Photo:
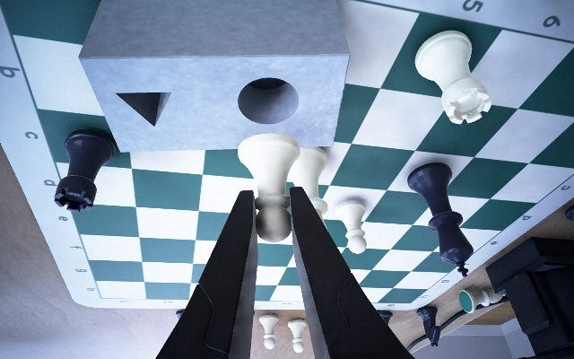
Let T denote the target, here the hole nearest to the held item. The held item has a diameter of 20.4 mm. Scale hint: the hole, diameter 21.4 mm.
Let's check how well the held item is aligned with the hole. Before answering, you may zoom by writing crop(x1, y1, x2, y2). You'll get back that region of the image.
crop(110, 0, 410, 300)
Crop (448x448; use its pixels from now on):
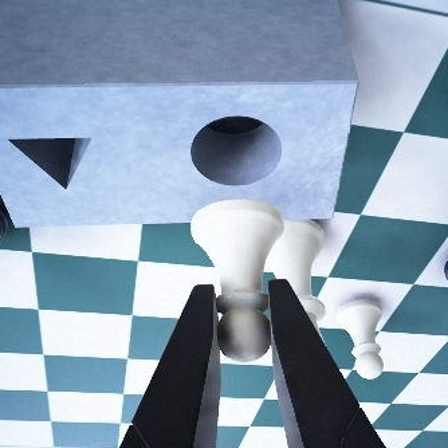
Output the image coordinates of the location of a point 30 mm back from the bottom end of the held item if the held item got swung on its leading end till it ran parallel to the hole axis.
(244, 335)
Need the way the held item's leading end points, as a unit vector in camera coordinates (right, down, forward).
[-0.07, -0.91, 0.40]
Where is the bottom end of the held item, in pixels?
(237, 219)
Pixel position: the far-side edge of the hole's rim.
(238, 185)
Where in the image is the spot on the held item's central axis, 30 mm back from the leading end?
(245, 350)
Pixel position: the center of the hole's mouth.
(236, 152)
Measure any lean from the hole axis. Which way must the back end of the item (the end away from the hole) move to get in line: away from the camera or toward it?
Toward it
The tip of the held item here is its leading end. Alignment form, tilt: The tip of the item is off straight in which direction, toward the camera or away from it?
The tip is off straight by 14° toward the camera.
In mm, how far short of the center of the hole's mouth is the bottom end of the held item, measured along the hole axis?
17 mm
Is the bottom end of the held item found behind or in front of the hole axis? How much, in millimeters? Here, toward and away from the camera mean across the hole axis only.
behind, 4 mm
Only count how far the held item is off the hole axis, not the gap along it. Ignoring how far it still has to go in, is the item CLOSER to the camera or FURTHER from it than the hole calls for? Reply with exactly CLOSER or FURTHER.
FURTHER
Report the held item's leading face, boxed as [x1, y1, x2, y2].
[191, 195, 282, 240]
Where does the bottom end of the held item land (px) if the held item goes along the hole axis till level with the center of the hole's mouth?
(234, 166)
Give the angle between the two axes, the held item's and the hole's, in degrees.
14°
